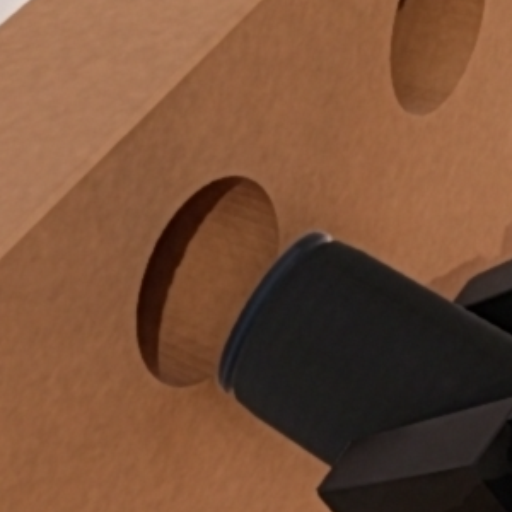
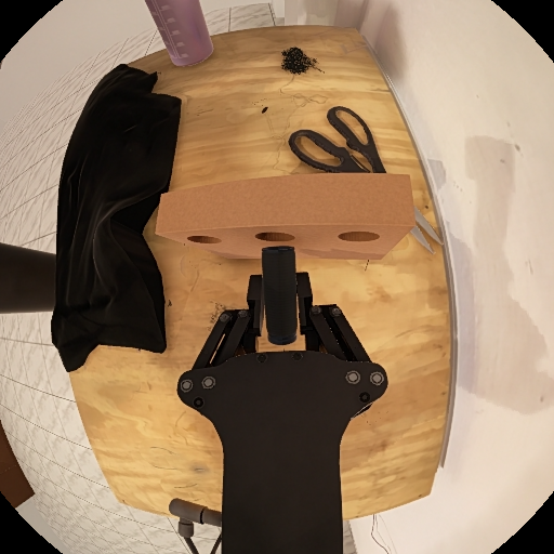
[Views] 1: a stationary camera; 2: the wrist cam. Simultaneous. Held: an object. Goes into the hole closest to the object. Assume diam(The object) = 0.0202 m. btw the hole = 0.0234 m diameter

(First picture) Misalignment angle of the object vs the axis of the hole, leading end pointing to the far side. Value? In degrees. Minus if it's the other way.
-16

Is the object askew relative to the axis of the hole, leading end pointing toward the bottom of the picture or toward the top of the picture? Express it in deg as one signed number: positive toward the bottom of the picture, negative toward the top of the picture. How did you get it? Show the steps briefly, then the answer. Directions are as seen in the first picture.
Leading end at [270, 310]
10 mm back along its center line: [352, 361]
If it were straight, that would be at [352, 343]
The difference has a component of 16.6 px toward the bottom of the picture
At about 10.06 px/mm, that's 16.6 / 10.06 = 1.7 mm
Its tail end leans asin(1.7 / 10) = 10° that way, so its leading end points toward the top of the picture
Answer: -10

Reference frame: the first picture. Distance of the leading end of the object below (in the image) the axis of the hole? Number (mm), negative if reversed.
0.3

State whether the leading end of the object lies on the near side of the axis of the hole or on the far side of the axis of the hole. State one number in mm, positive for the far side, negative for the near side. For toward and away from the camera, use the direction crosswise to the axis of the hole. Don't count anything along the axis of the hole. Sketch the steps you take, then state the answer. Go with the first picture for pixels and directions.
The first picture: leading end at [270, 310], hole at [212, 283]
The second picture: leading end at [278, 247], hole at [274, 237]
Let g be the gap along the axis, d the offset away from the first picture's camera, and s the offset downward in the first picture
s ≈ 0.3 mm
In the first picture it looks 6.6 mm out along the axis: 0.83 g + 0.56 d = 6.6
In the second picture it looks 2.1 mm across the axis (right is positive): 0.74 d - 0.67 s = 2.1
Solving: g = 5.9 mm, d = 3.1 mm
Answer: 3.1
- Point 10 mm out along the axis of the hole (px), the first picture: [290, 315]
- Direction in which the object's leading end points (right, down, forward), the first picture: [-0.79, -0.51, 0.35]
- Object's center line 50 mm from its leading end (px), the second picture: [281, 326]
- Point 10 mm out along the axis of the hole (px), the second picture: [274, 254]
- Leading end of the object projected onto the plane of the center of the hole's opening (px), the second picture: [278, 238]
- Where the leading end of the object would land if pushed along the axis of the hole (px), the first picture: [226, 292]

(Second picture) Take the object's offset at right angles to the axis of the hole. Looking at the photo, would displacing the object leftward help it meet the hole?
Yes

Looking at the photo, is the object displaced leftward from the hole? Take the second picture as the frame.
No
